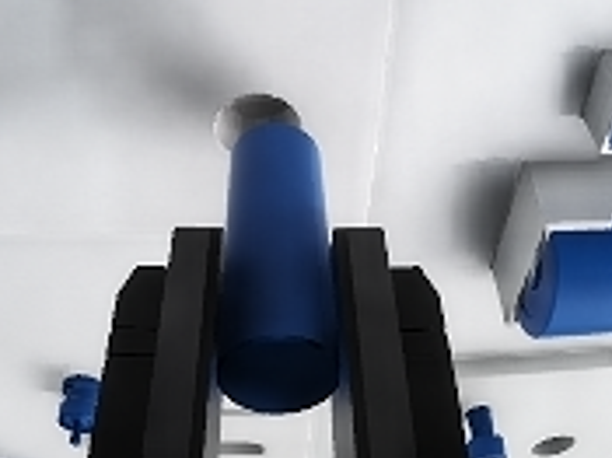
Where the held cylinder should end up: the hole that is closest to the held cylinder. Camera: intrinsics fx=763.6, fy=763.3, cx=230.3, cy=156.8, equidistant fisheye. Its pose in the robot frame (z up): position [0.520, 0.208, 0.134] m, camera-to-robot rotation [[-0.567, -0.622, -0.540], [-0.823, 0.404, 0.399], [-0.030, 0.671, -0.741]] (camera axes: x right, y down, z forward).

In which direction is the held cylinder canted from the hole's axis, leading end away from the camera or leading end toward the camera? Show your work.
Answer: If it were straight, the held cylinder would be seen about 42° from end-on
It's seen about 34° from end-on
Its rear end leans 42 - 34 = 8° toward the camera, so its leading end points away from the camera
Answer: away
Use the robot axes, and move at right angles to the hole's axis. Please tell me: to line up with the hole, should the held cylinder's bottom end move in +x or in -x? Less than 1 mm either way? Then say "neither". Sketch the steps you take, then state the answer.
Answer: Move right ≈ -3.2 mm, along [-0.54, -0.84, 0.00]
Move away from the camera ≈ 4.8 mm, along [-0.84, 0.54, 0.00]
x: -3.2 × -0.54 + 4.8 × -0.84 = -2.3 mm
Answer: -x
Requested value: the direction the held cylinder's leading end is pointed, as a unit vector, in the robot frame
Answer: [-0.12, 0.07, -0.99]
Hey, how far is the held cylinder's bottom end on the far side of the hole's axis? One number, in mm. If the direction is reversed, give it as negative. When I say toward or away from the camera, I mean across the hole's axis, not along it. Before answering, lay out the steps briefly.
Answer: Leading end at (275, 160), hole at (258, 128)
Gap along the axis ≈ 14.5 mm
Pushed straight in, it lands at (274, 109)
Its miss has a component of 19.4 px toward the camera
Scale that way ≈ 4.02 px/mm
Offset = 19.4 / 4.02 = 4.8 mm
Answer: -4.8
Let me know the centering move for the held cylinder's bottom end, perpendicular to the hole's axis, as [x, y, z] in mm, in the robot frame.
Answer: [-2.4, 5.3, 0.0]
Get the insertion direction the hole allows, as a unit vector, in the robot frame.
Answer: [0.00, 0.00, -1.00]
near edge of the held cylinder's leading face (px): (275, 121)
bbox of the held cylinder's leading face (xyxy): [229, 121, 321, 197]
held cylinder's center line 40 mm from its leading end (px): (278, 327)
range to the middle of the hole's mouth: 14.9 cm
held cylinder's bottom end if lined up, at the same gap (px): (257, 180)
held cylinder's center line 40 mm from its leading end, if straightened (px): (278, 352)
